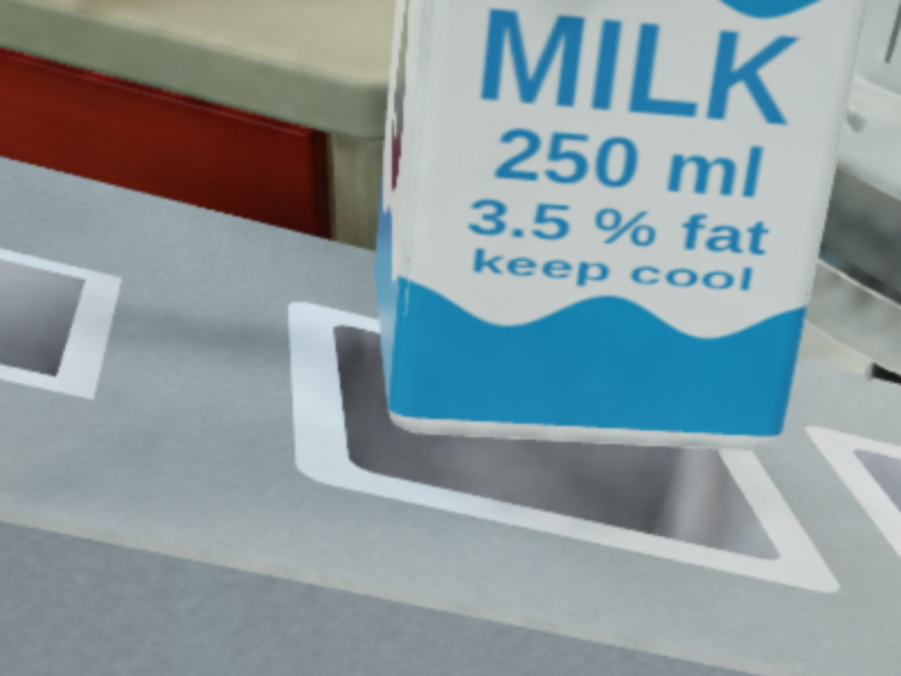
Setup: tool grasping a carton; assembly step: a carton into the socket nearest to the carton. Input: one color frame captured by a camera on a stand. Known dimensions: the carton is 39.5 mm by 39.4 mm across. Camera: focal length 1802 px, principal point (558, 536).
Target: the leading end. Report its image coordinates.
(562, 370)

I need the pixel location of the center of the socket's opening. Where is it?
(543, 433)

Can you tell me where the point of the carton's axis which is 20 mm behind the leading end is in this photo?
(586, 189)

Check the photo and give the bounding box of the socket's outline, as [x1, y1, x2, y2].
[331, 320, 788, 564]

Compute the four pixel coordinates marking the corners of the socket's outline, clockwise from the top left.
(331, 320), (690, 407), (788, 564), (349, 468)

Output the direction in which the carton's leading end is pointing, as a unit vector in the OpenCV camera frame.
[-0.12, 0.87, 0.47]

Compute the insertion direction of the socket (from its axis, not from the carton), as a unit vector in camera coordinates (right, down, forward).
[-0.29, 0.89, 0.36]

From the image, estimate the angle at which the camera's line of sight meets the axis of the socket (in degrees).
72 deg

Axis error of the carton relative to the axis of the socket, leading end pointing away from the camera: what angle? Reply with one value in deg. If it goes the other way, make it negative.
+7

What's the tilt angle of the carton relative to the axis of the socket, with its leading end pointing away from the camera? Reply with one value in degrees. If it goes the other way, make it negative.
+7

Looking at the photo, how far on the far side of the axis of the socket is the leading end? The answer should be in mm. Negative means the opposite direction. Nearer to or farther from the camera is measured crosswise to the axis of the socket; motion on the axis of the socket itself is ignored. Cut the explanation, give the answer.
0

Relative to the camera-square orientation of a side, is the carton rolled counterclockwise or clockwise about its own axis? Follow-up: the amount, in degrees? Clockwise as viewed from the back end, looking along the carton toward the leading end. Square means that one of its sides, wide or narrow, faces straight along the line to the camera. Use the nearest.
counterclockwise, 11 deg

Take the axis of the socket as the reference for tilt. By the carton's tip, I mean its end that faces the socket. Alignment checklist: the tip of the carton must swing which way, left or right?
left

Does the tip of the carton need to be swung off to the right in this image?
No.
